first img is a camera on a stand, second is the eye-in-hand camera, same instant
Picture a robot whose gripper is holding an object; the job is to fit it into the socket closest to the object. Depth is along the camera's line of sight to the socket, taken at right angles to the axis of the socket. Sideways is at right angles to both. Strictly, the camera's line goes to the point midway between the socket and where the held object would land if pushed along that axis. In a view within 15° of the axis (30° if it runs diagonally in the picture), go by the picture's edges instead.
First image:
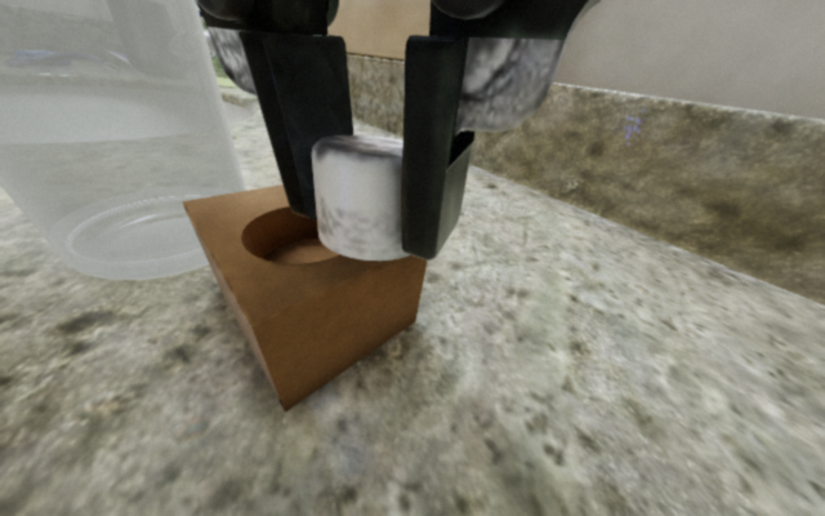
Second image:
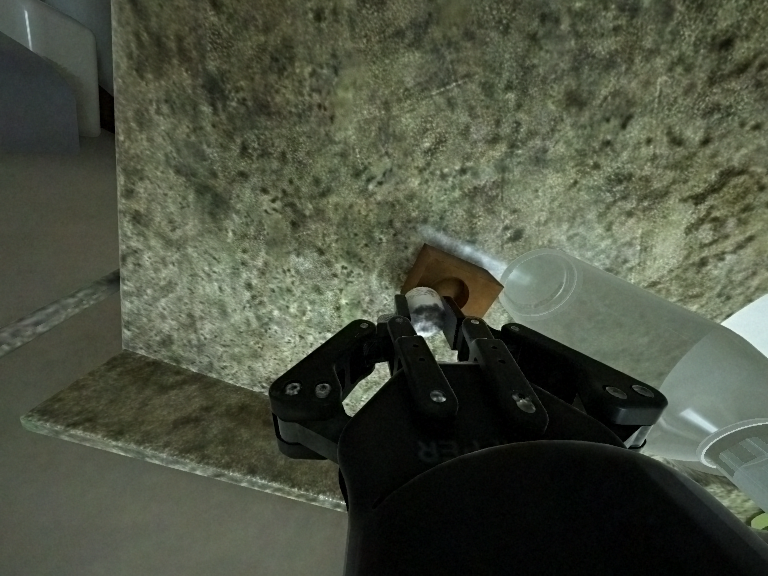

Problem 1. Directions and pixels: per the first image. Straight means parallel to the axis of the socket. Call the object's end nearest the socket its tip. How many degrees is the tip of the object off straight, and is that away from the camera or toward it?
5°, toward the camera

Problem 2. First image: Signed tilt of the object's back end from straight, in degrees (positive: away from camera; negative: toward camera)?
+5°

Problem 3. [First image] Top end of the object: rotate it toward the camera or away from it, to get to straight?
Toward

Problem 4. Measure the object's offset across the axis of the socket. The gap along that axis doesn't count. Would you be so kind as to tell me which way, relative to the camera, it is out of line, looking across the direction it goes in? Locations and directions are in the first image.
Toward the camera

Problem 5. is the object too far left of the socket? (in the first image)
no

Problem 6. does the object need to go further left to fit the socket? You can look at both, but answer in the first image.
yes

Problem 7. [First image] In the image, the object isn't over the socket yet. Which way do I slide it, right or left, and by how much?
Left, 18.3 mm
